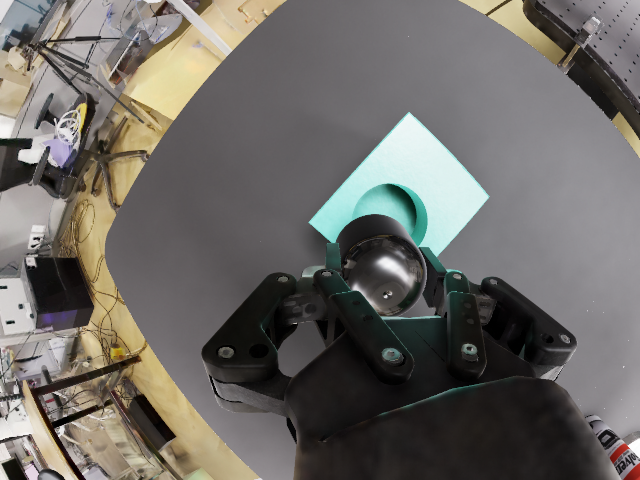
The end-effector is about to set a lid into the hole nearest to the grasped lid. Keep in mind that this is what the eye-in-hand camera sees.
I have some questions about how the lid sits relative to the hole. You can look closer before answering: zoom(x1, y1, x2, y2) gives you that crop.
zoom(220, 120, 450, 350)
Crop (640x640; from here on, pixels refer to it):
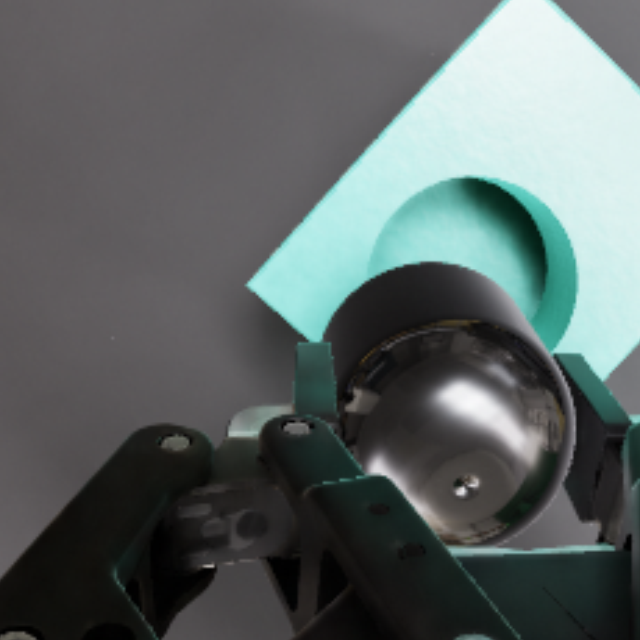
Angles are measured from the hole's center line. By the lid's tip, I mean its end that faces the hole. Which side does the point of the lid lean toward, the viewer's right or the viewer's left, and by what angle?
The viewer's left, 3°
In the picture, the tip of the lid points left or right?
left
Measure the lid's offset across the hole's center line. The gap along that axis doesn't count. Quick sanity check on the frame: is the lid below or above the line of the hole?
Below
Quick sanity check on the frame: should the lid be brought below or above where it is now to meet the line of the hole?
Above
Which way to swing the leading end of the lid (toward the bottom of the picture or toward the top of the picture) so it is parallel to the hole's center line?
Down
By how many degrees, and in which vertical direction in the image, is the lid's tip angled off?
10° up
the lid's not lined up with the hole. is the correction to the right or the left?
to the right
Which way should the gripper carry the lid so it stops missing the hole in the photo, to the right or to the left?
It should carry it to the right.
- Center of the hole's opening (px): [474, 285]
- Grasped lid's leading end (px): [426, 366]
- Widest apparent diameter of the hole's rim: 216 px
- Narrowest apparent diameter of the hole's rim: 210 px
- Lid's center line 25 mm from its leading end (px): [442, 415]
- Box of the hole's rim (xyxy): [366, 175, 578, 390]
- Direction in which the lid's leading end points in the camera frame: [0.03, -0.38, 0.93]
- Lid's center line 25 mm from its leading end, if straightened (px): [438, 395]
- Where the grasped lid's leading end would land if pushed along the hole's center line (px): [423, 360]
